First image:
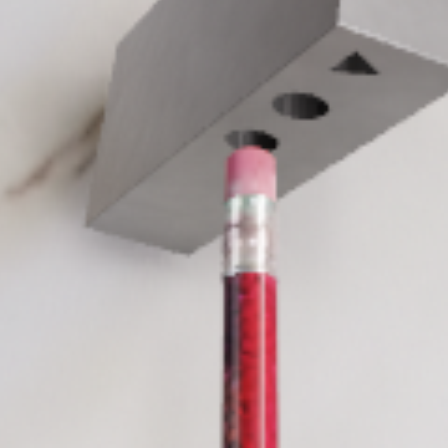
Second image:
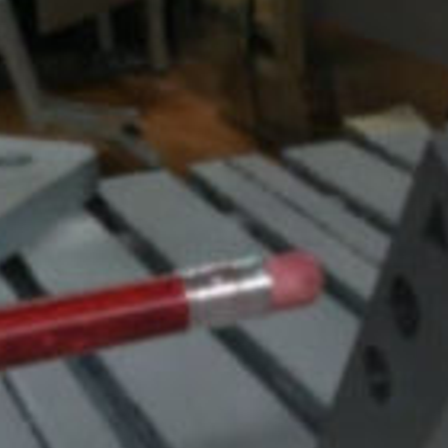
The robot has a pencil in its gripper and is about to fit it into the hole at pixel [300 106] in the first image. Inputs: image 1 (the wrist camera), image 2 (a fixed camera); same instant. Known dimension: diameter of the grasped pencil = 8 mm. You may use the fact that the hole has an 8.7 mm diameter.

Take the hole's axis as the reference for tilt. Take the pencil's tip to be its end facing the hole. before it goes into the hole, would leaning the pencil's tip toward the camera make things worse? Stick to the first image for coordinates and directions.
no
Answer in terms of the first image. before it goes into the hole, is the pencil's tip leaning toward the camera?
no
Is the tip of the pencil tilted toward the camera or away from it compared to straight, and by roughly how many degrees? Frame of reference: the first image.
Away from the camera, 2.8°
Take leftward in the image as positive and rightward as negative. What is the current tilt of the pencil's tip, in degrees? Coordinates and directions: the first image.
6.2°
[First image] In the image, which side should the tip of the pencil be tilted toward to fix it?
Right
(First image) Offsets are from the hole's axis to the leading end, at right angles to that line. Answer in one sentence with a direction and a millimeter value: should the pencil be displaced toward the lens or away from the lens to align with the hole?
It should be displaced 3.7 mm away from the lens.
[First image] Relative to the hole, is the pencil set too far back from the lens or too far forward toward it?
Too far forward toward the lens, 3.7 mm.
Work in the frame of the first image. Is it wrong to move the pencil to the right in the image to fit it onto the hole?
No
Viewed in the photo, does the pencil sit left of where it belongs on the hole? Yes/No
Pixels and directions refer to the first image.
Yes
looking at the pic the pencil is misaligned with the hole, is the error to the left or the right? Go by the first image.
to the left
